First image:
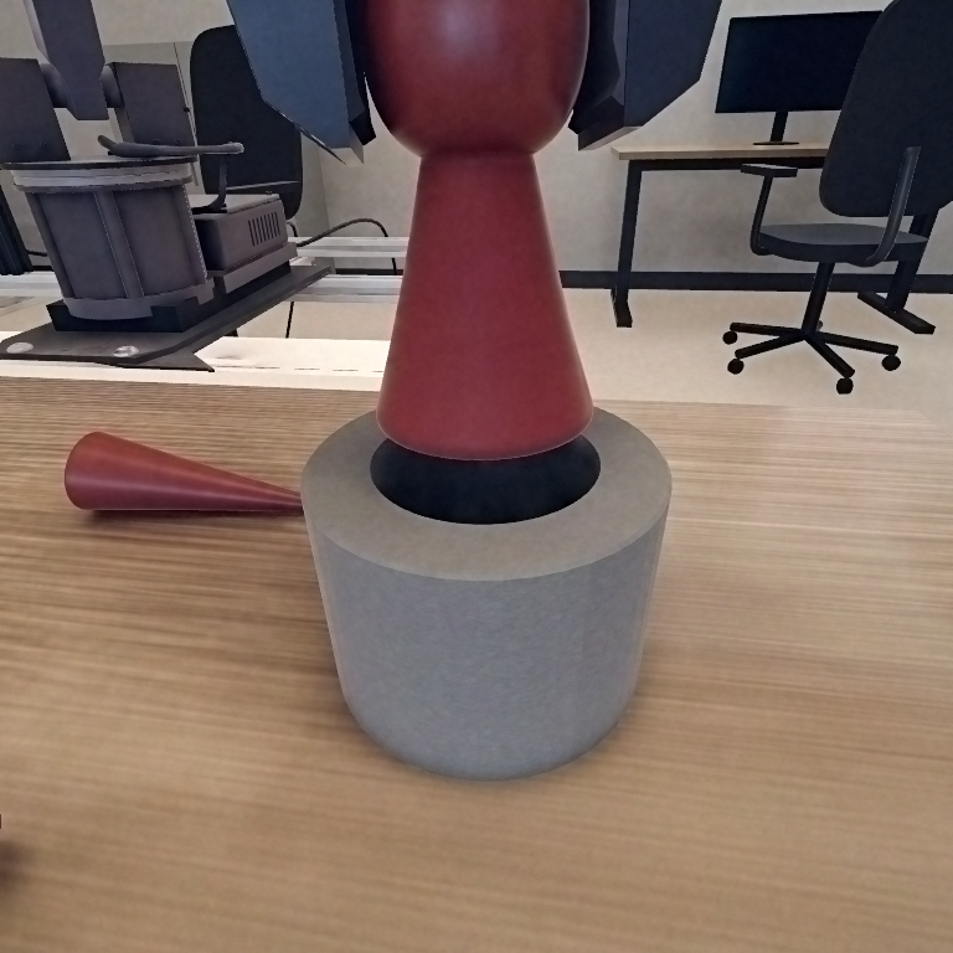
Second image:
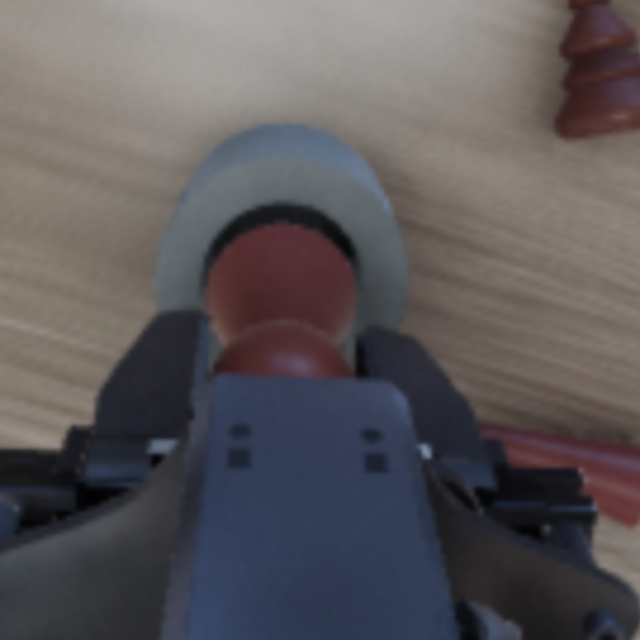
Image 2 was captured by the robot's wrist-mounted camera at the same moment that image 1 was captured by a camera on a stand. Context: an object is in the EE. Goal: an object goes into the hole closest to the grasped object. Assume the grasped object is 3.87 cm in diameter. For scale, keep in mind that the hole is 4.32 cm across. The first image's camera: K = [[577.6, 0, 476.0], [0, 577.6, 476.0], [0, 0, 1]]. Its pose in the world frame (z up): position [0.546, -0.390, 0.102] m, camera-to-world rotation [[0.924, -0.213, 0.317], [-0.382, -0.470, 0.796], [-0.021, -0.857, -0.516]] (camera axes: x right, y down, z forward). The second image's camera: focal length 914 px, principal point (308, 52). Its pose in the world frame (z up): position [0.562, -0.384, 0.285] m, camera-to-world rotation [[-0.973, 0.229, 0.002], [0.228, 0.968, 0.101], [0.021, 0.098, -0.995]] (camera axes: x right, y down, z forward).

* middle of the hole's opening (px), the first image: (484, 457)
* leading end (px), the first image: (484, 418)
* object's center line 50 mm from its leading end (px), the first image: (476, 92)
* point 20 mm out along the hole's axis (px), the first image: (483, 356)
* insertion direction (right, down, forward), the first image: [0.02, 0.86, 0.52]
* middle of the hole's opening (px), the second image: (282, 282)
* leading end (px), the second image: (281, 293)
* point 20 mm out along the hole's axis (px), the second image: (281, 311)
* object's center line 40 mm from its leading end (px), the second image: (279, 372)
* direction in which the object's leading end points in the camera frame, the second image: [-0.02, -0.16, 0.99]
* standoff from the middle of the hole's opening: 0.81 cm
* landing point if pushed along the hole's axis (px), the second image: (281, 282)
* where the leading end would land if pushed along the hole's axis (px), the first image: (485, 457)

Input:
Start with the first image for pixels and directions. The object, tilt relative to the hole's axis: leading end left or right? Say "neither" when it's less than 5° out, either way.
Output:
neither

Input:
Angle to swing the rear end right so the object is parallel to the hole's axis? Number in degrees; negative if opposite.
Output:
0

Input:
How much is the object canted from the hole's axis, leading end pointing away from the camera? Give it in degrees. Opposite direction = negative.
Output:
-4

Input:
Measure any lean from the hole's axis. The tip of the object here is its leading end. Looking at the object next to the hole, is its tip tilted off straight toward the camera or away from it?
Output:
Its tip is tilted off toward the camera.
